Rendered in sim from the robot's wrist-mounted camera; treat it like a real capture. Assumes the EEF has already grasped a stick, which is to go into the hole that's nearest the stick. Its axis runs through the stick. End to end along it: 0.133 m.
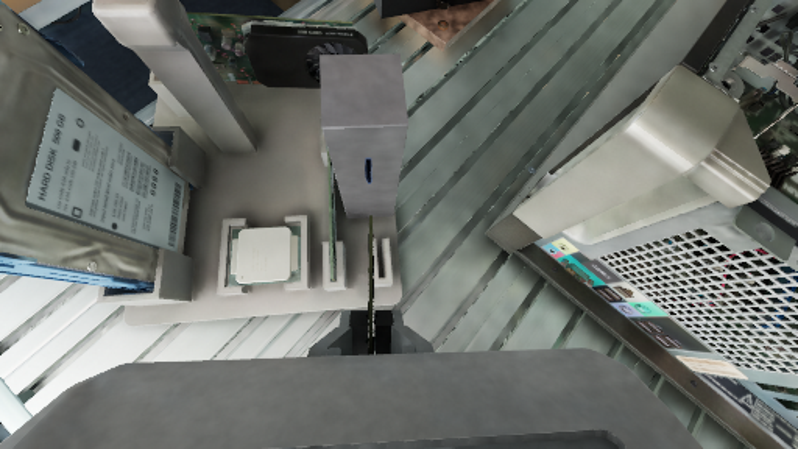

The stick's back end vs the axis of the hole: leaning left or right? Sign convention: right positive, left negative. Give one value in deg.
-4
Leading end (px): (371, 223)
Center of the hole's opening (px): (368, 172)
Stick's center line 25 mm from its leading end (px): (371, 267)
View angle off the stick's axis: 74°
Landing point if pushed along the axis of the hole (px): (367, 170)
